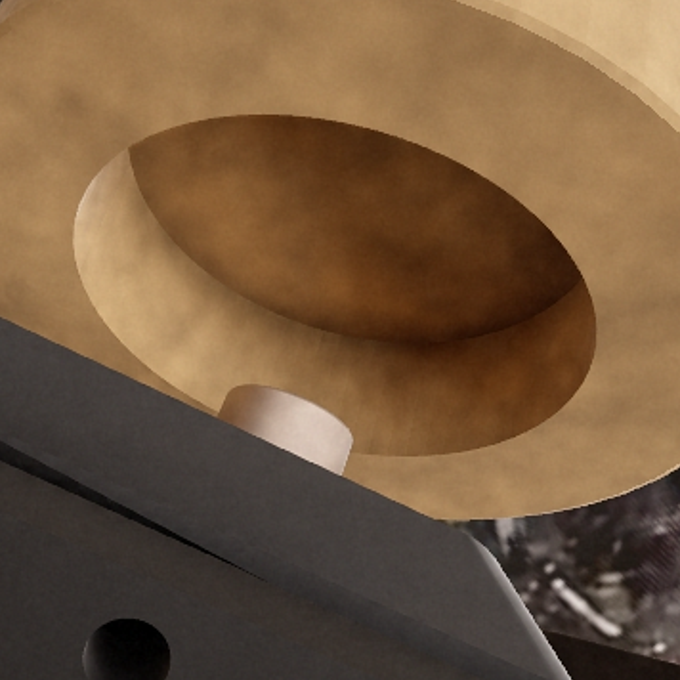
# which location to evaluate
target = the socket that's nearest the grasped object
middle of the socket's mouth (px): [324, 313]
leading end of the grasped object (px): [290, 416]
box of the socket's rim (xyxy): [75, 114, 596, 456]
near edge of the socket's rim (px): [377, 130]
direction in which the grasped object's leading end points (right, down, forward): [0.36, -0.83, 0.43]
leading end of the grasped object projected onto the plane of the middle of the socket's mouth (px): [307, 358]
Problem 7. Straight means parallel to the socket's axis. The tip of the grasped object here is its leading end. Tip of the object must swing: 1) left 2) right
1
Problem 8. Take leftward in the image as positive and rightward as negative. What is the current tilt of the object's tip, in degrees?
-5.4°
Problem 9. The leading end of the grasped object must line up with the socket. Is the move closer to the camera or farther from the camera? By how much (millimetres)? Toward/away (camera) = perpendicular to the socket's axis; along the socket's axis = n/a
closer, 12 mm
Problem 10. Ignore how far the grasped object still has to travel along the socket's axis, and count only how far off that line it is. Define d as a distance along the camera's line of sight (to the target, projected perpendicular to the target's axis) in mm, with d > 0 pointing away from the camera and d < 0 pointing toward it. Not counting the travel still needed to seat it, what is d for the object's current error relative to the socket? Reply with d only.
12
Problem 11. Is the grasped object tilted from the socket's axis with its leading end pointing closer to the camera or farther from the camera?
closer
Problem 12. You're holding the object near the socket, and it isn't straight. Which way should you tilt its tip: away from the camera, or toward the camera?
away
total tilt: 11.8°
